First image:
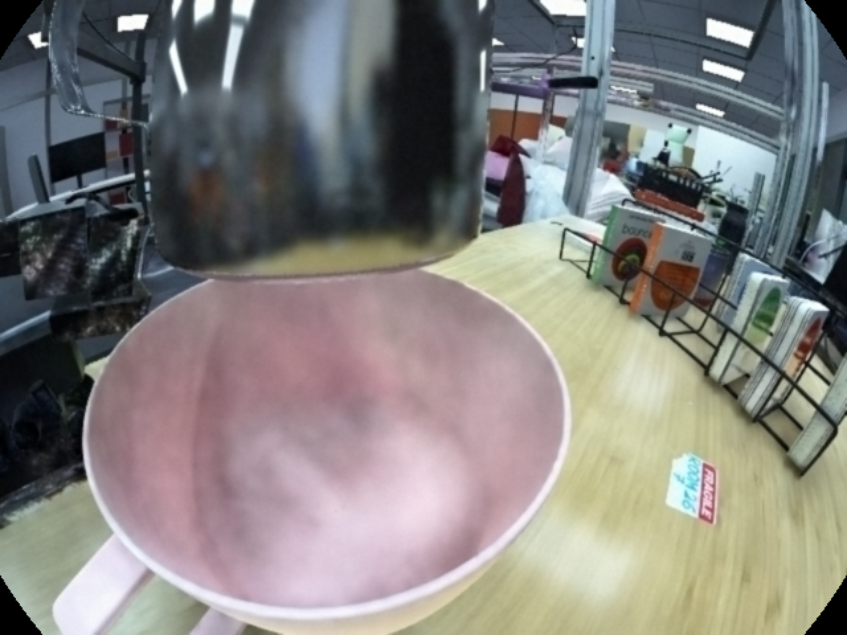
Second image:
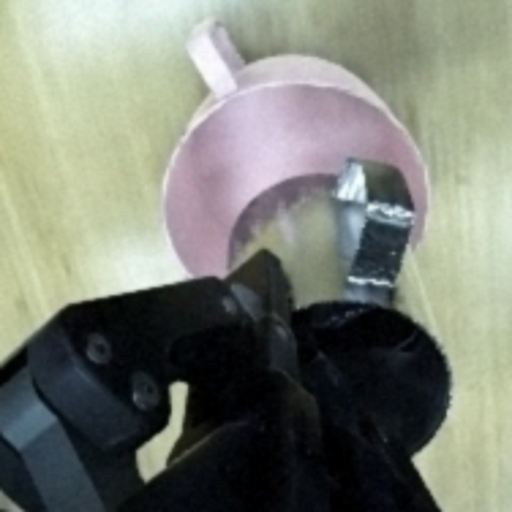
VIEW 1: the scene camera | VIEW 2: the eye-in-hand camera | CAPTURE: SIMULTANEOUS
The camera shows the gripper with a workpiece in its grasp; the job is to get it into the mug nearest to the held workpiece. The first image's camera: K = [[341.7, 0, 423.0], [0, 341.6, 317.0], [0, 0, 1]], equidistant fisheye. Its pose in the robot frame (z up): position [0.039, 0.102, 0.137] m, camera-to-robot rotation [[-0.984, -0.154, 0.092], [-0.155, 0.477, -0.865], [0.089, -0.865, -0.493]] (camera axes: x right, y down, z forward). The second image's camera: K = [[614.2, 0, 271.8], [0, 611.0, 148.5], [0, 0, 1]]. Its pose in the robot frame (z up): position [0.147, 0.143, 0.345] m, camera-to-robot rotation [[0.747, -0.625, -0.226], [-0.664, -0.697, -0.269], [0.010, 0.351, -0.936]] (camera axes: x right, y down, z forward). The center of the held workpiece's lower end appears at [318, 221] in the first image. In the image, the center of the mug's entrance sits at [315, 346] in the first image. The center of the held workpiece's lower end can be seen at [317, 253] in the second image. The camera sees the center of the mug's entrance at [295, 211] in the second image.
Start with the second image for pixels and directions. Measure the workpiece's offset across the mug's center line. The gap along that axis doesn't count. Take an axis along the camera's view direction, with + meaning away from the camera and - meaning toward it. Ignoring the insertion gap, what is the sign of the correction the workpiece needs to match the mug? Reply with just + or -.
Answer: -
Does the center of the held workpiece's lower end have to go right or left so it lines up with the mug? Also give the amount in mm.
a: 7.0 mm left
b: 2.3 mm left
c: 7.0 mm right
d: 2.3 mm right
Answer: a
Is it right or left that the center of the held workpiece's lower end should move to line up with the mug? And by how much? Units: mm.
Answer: 7.0 mm left
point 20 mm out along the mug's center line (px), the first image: [309, 272]
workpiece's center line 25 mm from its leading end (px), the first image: [319, 115]
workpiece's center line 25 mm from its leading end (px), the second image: [322, 286]
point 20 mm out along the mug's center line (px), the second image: [297, 231]
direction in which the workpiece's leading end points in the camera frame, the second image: [-0.01, -0.34, 0.94]
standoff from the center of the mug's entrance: 29.2 mm
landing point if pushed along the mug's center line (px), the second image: [312, 221]
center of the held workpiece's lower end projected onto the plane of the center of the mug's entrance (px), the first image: [322, 326]
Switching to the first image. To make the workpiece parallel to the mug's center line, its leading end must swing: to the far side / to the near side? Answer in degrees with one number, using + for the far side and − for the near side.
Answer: 0
